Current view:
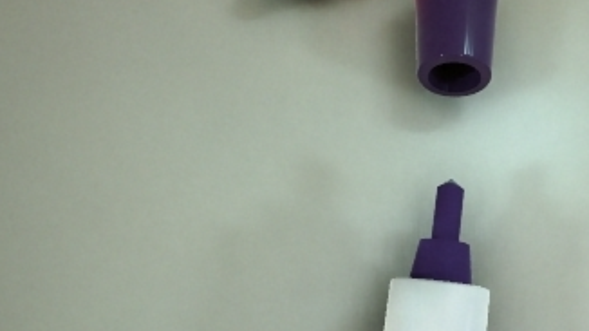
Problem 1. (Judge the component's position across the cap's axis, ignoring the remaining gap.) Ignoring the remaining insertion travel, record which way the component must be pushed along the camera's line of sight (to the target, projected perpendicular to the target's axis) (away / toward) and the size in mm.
Away, 4.9 mm

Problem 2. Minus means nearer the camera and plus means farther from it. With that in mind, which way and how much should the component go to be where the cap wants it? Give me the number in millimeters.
+4.9 mm

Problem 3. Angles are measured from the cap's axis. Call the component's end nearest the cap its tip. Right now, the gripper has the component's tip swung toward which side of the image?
Right

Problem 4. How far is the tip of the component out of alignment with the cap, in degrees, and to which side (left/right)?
4 degrees, right

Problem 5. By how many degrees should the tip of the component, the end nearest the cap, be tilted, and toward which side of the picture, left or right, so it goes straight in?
4° to the left
